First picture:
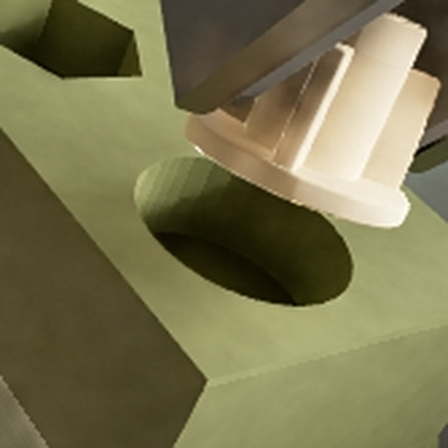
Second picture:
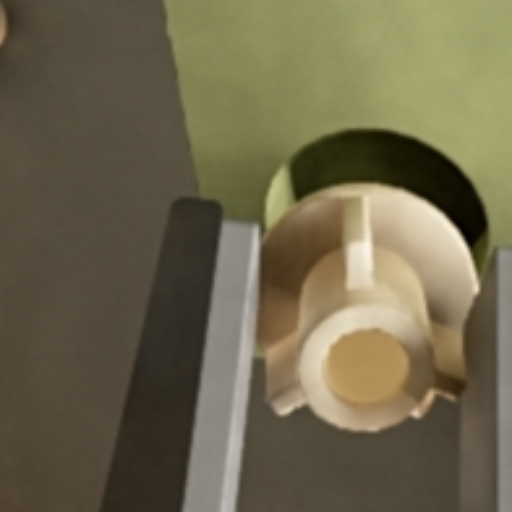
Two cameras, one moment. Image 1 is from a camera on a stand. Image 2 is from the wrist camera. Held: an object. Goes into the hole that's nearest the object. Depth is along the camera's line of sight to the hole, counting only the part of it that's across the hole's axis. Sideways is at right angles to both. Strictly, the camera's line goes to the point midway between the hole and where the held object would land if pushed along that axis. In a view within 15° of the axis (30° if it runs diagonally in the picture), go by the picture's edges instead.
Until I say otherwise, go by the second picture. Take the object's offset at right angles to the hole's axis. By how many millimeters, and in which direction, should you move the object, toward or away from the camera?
2 mm toward the camera
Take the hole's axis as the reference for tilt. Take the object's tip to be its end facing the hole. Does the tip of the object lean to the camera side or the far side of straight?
It leans to the far side, by 15.4°.
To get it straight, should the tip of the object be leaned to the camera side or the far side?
Lean it 15.4° to the camera side.
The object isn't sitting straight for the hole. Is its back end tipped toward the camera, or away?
Toward
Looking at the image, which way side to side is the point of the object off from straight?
Left
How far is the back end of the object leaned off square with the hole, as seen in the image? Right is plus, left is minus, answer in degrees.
7.4°
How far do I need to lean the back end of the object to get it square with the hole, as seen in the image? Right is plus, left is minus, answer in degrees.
-7.4°
